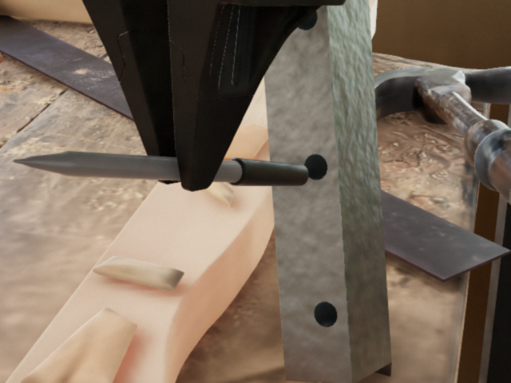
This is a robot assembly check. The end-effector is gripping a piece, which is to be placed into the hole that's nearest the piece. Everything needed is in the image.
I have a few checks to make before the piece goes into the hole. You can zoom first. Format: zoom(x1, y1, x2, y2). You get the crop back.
zoom(260, 90, 400, 230)
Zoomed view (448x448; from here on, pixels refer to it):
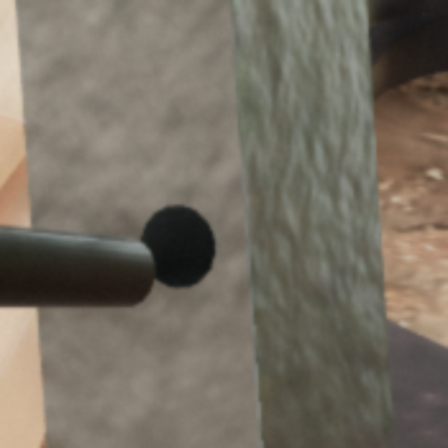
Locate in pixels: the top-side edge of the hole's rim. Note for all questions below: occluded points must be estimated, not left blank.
[170, 205]
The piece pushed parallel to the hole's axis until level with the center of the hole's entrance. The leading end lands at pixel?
[207, 259]
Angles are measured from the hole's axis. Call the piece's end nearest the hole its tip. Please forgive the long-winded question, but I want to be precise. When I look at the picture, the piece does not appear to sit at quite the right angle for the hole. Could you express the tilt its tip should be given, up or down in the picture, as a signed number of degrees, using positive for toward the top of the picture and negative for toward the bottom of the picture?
+7°
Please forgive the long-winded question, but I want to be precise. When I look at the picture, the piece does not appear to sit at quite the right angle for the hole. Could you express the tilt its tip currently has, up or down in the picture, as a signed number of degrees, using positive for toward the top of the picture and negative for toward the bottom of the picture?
-7°
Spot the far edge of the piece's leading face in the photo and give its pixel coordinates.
[103, 278]
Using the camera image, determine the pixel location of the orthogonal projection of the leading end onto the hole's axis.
[102, 259]
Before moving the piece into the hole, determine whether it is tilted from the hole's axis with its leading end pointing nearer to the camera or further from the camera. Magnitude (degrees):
nearer, 5 degrees
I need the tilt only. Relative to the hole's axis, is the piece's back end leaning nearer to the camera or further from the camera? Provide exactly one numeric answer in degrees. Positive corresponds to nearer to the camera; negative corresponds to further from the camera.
-5
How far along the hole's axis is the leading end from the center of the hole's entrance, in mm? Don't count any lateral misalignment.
20 mm
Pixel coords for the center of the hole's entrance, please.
[177, 246]
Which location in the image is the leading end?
[132, 272]
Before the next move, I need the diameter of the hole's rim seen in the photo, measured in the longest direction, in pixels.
83 px
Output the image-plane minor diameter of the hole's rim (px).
73 px
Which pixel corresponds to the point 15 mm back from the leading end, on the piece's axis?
[61, 269]
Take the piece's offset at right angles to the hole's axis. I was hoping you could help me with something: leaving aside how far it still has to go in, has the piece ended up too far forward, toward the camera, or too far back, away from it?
forward
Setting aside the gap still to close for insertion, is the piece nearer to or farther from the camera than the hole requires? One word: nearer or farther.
nearer
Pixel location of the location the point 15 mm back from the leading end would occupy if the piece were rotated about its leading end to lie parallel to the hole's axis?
[72, 283]
